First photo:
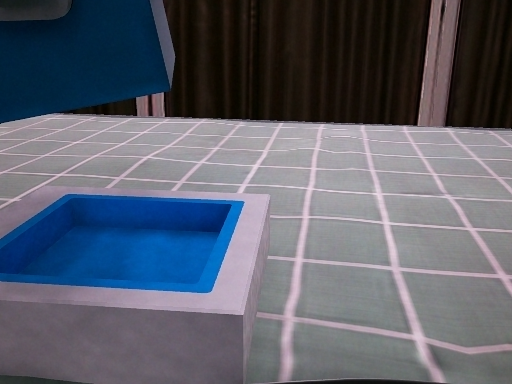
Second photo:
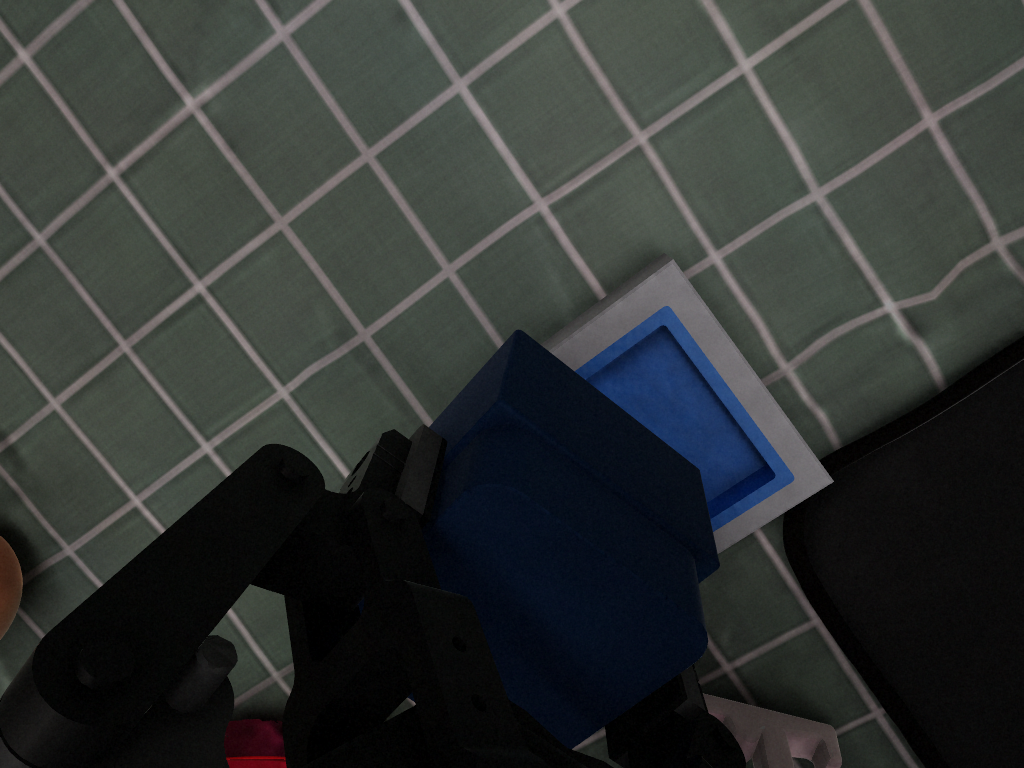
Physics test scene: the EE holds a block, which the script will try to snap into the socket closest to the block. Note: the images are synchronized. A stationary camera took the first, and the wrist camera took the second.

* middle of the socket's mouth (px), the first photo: [122, 232]
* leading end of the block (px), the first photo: [87, 87]
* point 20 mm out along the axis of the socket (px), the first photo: [117, 174]
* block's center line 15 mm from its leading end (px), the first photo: [74, 45]
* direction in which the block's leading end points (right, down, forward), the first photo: [0.16, 0.89, 0.43]
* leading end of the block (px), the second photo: [535, 476]
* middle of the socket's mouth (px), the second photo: [640, 457]
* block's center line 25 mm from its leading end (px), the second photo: [527, 534]
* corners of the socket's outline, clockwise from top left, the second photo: [504, 437], [664, 323], [777, 476], [618, 578]
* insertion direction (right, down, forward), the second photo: [0.08, -0.26, 0.96]
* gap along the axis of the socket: 44 mm
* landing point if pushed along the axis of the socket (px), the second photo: [541, 426]
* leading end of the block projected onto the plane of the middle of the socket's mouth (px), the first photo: [98, 202]
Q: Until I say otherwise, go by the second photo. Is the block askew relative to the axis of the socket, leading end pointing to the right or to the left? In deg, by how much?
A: 3 deg right
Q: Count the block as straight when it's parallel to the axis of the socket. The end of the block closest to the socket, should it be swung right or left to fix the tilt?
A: It should be swung left.
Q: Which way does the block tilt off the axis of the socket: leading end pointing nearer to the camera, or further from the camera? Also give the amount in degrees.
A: 12 deg nearer
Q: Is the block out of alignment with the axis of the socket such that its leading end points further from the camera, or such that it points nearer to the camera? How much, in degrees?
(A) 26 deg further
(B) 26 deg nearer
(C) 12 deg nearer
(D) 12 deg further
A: C
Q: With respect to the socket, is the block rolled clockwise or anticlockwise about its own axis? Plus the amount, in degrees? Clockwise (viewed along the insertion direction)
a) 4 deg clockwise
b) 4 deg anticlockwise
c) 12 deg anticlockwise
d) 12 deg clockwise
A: c
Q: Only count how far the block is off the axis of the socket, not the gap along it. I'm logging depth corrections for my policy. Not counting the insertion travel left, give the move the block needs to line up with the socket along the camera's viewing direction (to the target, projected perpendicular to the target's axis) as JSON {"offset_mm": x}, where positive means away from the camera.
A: {"offset_mm": 13}
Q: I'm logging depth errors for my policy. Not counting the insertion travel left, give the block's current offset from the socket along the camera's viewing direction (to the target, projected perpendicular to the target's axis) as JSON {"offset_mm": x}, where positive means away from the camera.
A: {"offset_mm": -13}
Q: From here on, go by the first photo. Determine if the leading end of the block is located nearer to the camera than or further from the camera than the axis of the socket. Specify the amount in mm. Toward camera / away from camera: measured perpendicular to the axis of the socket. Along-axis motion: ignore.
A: 33 mm further
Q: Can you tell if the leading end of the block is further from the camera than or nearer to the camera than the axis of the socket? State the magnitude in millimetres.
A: 33 mm further
